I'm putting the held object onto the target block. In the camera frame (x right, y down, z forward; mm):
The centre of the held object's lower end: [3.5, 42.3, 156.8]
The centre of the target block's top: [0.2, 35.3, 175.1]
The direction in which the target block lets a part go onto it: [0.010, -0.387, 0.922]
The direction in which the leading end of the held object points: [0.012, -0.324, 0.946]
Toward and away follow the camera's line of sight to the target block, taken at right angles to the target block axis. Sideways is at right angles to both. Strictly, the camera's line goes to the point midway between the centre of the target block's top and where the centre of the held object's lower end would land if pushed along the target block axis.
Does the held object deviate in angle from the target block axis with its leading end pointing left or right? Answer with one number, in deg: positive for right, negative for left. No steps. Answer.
0
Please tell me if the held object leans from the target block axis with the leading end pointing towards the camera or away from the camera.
Away
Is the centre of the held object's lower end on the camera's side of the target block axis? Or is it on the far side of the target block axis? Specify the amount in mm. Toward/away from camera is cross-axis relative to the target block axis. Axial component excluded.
Camera's side, 1 mm
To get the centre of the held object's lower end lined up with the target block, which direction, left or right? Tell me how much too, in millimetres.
Left, 4 mm
